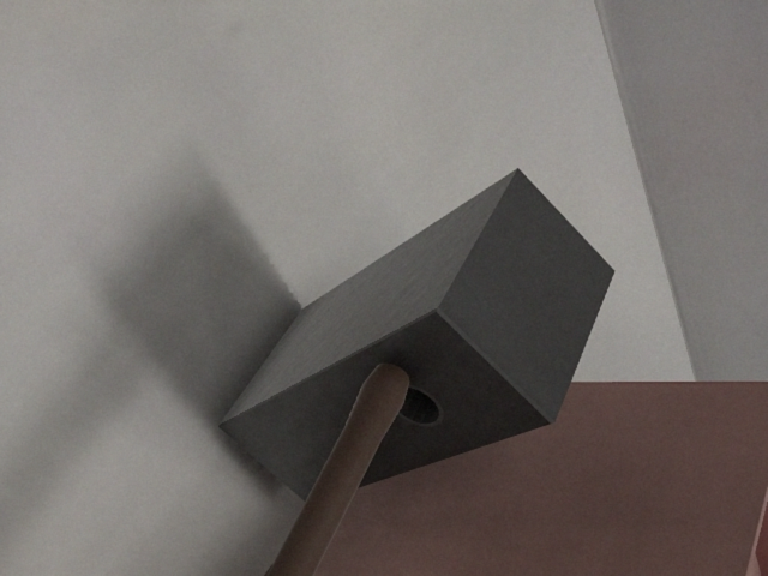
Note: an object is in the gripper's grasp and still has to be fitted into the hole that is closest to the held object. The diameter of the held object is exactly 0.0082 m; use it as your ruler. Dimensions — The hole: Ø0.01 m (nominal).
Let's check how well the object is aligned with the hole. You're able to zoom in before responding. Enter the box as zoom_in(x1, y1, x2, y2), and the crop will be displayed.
zoom_in(250, 230, 540, 520)
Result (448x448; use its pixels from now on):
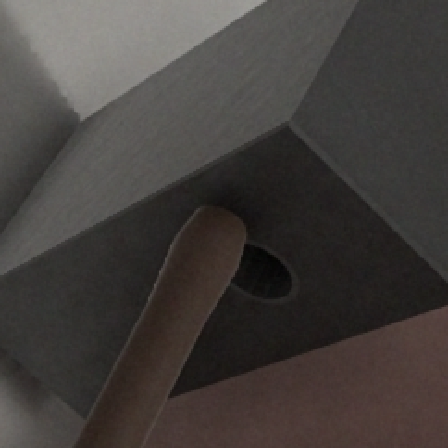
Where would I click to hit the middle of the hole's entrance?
[255, 271]
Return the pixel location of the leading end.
[220, 224]
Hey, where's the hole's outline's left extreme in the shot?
[219, 251]
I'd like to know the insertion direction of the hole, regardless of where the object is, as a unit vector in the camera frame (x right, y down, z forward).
[0.42, -0.65, 0.64]
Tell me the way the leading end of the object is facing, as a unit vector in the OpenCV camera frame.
[0.39, -0.68, 0.63]
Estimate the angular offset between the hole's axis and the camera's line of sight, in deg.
56°
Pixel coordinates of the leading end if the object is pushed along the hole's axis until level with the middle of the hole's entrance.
[225, 215]
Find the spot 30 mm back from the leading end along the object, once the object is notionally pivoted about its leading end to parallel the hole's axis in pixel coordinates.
[105, 424]
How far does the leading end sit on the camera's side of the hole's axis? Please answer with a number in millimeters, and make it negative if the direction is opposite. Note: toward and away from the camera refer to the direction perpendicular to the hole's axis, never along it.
+7.2
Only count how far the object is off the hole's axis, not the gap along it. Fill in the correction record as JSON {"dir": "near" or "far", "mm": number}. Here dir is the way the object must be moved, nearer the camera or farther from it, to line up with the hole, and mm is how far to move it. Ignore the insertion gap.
{"dir": "far", "mm": 7.2}
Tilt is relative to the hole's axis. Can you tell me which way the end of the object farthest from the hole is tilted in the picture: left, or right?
Right
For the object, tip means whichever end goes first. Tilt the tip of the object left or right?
Right
